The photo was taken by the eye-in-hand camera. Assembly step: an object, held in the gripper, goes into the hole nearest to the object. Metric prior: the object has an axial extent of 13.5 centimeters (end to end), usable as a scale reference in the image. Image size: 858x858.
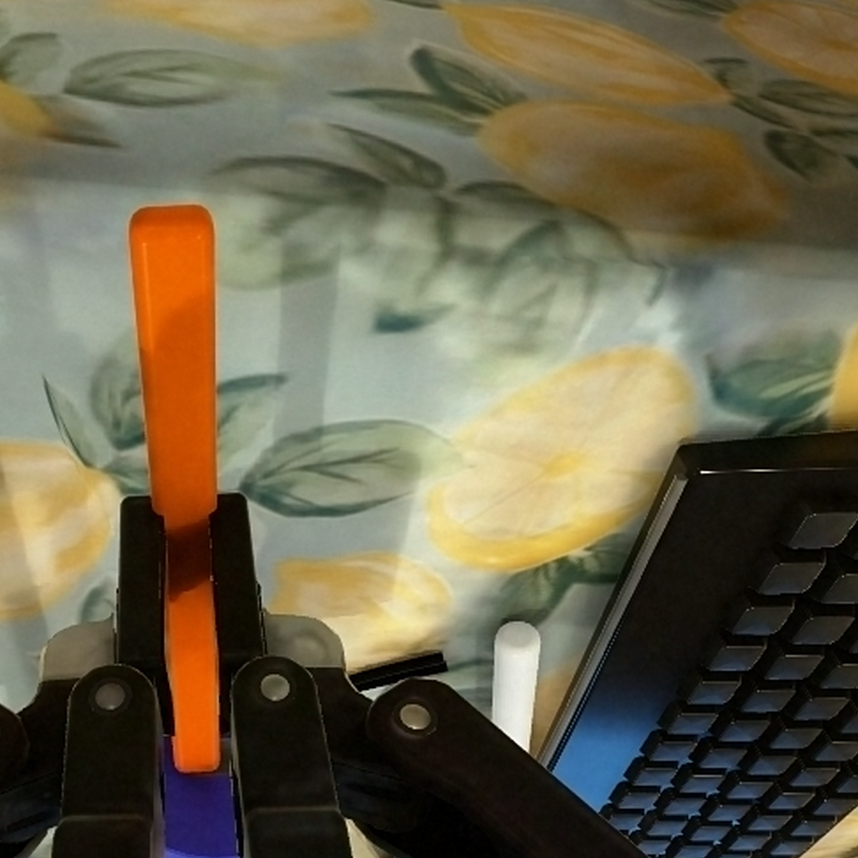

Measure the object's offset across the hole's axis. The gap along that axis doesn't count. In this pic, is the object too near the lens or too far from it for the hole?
Too near

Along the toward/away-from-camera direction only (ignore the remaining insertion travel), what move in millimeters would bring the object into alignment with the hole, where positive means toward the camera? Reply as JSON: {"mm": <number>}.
{"mm": -2.0}

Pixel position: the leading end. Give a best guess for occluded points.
(197, 763)

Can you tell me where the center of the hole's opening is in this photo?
(215, 757)

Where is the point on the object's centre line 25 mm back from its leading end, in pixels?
(194, 705)

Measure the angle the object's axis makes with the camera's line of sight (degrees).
30.7

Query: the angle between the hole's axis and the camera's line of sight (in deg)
30.9

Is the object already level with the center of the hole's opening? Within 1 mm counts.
Yes

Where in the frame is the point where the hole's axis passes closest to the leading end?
(215, 755)

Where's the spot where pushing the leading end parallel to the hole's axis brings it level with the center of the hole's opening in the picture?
(197, 764)
